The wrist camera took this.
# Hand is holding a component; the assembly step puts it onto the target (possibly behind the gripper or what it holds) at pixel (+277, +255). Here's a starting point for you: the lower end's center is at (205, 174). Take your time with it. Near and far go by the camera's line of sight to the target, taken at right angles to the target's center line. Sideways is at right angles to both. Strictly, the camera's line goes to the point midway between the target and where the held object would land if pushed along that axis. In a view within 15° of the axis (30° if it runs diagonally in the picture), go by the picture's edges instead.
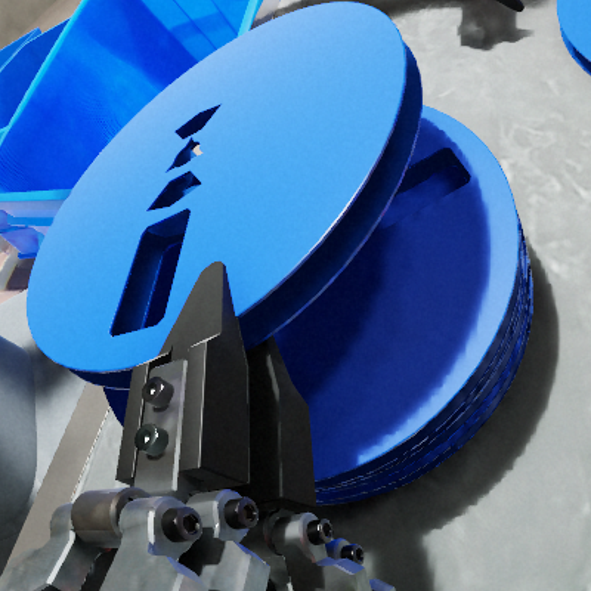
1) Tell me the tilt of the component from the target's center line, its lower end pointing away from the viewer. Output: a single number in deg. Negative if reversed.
-7

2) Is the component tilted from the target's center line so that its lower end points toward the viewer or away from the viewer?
toward

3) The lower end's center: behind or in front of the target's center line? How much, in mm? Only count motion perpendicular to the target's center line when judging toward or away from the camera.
25.0 mm behind

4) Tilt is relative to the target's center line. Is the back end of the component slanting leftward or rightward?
It slants leftward.

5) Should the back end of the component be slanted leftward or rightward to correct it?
It should be slanted rightward.

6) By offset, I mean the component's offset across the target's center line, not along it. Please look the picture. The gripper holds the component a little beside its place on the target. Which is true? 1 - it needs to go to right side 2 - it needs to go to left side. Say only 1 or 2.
1

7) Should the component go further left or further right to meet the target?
right

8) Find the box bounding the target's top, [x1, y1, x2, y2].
[96, 96, 519, 489]

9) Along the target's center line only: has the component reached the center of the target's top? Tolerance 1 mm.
no

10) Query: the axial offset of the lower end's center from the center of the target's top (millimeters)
33.0

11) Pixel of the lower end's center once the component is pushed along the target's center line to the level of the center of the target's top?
(247, 225)

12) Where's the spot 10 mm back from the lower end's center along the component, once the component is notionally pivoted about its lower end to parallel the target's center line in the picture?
(191, 156)
